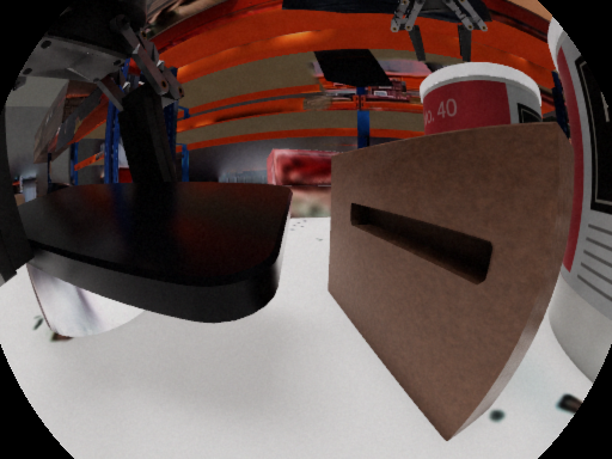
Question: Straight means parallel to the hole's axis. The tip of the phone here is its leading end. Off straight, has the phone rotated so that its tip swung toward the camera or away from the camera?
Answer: Toward the camera

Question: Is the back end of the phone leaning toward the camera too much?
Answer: No

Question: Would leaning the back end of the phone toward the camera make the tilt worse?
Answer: No

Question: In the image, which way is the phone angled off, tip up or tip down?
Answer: Tip down

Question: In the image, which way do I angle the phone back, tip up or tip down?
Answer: Tip up

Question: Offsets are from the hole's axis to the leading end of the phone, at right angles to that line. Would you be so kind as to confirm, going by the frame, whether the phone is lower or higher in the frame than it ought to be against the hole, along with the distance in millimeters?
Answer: Higher, 3.6 mm

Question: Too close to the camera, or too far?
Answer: Too close.

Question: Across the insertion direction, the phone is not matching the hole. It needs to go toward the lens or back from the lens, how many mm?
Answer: Back from the lens, 2.0 mm.
